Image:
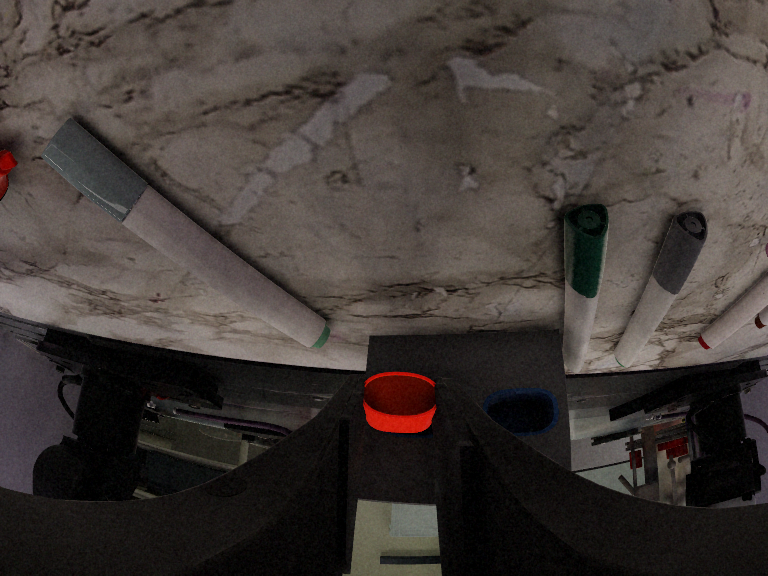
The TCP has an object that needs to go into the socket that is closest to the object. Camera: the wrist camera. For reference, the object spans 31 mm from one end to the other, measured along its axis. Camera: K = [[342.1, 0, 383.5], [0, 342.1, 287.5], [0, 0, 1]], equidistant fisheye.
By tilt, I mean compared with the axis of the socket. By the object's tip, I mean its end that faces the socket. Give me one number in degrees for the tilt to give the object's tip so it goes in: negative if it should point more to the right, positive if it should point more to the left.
-10.1°

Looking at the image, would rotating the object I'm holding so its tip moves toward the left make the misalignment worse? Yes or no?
Yes
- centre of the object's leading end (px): [399, 412]
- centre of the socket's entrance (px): [415, 414]
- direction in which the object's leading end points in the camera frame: [0.03, 0.52, 0.85]
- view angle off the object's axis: 10.7°

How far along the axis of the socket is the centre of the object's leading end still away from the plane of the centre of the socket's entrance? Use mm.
Hard to tell from nearly end-on: probably 1 to 16 mm. A side view would settle it.
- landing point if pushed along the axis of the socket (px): [400, 413]
